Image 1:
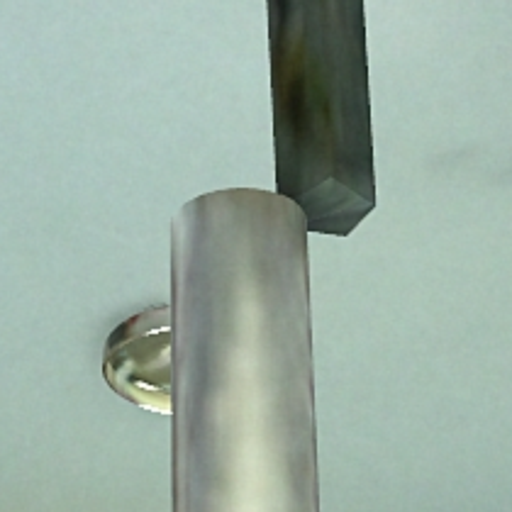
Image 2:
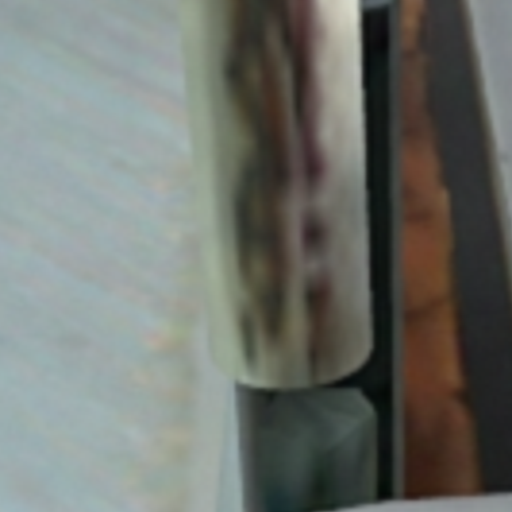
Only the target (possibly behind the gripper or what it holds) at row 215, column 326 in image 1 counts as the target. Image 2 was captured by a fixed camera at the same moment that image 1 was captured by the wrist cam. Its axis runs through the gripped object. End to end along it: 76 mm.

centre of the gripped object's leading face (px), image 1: x=238, y=226
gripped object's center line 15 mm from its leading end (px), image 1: x=241, y=375
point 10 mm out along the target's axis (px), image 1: x=328, y=312
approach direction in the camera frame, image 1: [0.03, -0.93, 0.36]
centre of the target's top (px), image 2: x=315, y=408
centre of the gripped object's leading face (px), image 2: x=291, y=346
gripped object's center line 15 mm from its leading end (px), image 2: x=279, y=167
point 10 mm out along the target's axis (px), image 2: x=310, y=286
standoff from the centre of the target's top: 0.9 mm
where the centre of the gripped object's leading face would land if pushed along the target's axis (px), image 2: x=291, y=357
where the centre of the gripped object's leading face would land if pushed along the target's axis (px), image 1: x=238, y=217
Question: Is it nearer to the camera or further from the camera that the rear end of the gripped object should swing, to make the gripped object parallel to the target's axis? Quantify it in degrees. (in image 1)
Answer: 1 degree nearer
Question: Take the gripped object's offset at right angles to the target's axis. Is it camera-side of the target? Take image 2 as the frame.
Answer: No.
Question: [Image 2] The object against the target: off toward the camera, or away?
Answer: away
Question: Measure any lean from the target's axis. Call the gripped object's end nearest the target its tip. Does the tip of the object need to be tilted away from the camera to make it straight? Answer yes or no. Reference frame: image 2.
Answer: no
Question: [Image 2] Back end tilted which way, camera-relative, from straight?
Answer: Toward the camera.
